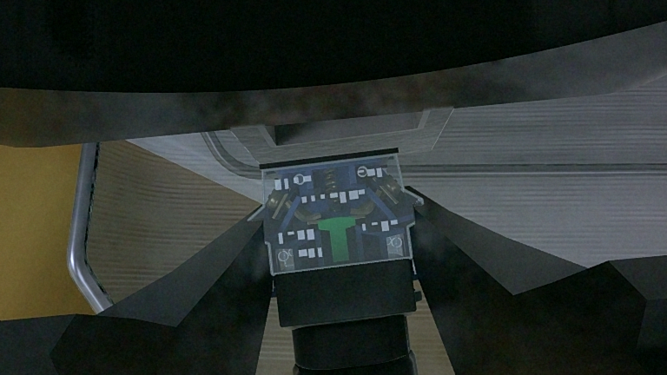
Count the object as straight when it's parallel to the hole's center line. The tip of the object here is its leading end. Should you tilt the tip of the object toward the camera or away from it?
away
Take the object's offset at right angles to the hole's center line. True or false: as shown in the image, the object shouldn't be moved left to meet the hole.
True
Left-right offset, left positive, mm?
5.3 mm
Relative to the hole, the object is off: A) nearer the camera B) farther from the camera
A
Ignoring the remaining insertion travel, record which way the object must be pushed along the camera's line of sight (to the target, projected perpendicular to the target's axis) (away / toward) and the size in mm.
Away, 8.2 mm
